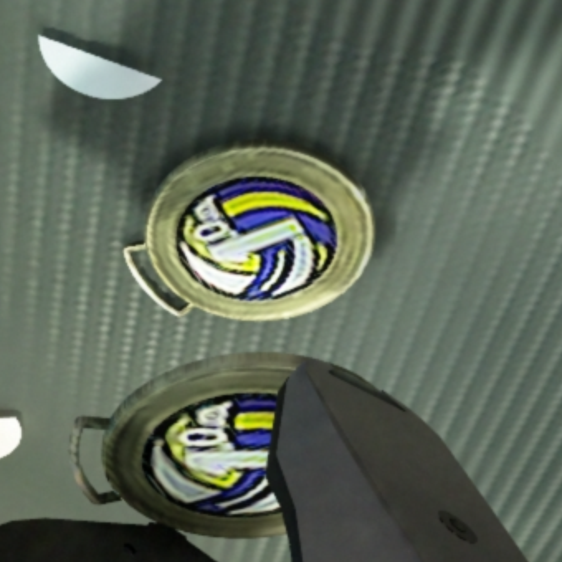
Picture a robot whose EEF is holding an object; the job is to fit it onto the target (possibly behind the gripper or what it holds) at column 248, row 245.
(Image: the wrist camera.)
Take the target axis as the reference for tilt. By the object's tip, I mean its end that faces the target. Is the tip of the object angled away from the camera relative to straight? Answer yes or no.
no
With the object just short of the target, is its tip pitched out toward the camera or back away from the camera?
Out toward the camera
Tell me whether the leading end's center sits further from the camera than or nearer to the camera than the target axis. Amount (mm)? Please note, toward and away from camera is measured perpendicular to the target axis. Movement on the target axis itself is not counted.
10 mm nearer
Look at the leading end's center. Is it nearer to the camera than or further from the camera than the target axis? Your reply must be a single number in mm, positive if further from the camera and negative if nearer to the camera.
-10
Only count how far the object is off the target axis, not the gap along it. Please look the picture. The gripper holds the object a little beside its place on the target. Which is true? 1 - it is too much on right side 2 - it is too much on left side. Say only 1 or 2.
2
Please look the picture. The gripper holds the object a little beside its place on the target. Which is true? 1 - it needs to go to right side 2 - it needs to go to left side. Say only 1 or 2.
1
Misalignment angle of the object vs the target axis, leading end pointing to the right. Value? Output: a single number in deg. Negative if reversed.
-3
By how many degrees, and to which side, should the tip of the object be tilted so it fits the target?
3° to the right
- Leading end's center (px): (234, 448)
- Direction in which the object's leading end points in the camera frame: [-0.03, -0.73, 0.68]
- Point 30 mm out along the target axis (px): (248, 372)
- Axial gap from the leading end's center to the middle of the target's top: 53 mm
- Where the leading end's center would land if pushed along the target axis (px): (237, 198)
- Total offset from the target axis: 10 mm
